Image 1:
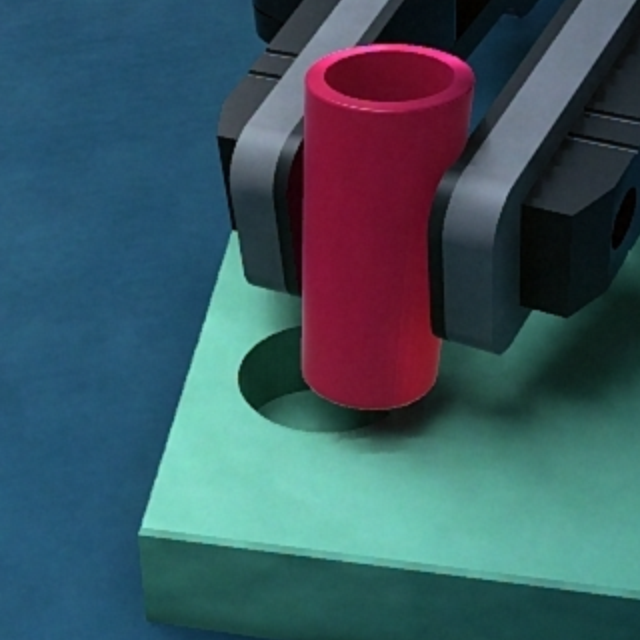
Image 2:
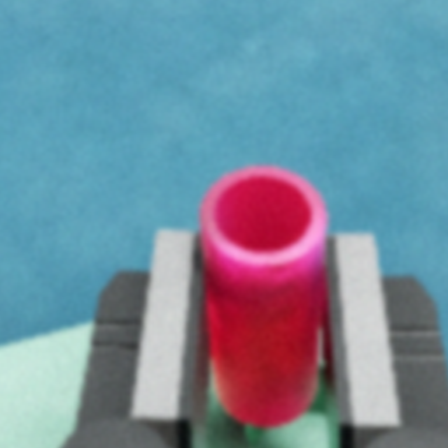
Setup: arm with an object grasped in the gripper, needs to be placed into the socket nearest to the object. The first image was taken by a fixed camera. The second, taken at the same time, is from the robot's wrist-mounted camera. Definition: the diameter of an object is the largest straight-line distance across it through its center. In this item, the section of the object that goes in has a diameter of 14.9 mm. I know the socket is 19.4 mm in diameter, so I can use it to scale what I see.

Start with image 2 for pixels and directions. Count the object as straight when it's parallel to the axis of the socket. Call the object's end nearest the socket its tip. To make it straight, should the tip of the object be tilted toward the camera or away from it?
The tip should be tilted 6° toward the camera.
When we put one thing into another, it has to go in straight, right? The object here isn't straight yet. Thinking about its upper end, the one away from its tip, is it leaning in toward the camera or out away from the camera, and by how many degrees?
In toward the camera, 6 degrees.
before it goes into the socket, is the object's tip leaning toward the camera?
no
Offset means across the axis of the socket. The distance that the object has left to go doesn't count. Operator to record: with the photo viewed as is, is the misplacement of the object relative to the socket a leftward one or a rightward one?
Leftward
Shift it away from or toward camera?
Toward
